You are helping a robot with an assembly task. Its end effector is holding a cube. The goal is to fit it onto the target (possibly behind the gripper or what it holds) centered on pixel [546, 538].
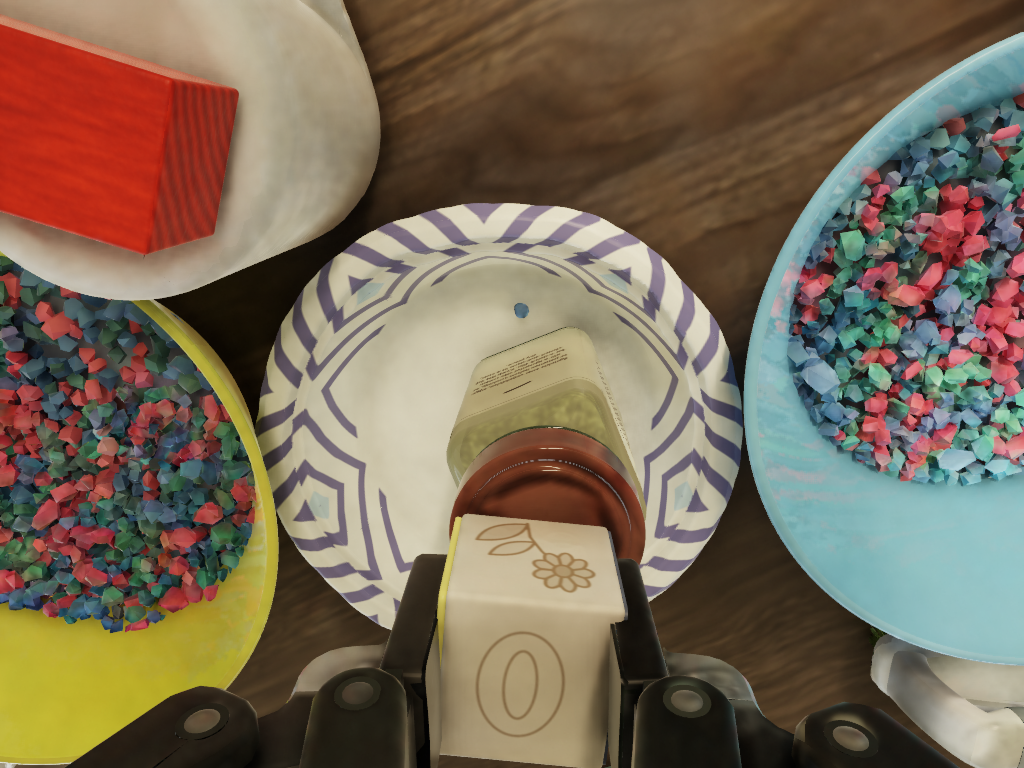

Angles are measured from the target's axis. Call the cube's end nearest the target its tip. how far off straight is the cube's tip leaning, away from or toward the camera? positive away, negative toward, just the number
+2°
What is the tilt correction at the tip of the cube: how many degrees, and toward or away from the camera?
2° toward the camera
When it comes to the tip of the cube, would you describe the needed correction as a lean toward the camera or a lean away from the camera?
Toward
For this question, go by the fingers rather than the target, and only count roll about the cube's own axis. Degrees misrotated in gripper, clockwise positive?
+5°
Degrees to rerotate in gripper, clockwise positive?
-5°
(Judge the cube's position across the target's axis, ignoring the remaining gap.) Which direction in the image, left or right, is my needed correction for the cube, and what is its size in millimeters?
Right, 4.3 mm
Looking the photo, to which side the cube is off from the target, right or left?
Left
